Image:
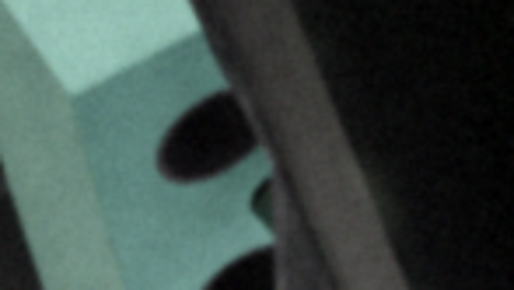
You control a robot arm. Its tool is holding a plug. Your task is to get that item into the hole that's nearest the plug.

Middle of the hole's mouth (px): (216, 134)
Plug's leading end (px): (271, 191)
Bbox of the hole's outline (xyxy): [164, 91, 268, 177]
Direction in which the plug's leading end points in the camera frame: [-0.63, -0.65, 0.43]
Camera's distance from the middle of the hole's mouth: 27.5 cm
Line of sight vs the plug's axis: 57 degrees
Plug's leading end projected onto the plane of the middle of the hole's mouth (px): (255, 169)
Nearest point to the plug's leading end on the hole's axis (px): (233, 157)
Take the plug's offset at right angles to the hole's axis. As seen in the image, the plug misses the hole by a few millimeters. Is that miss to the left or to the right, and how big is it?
To the right, 1.1 mm
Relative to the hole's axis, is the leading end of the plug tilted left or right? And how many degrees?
Left, 6 degrees
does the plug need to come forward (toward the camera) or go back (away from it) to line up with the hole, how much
forward, 9.2 mm
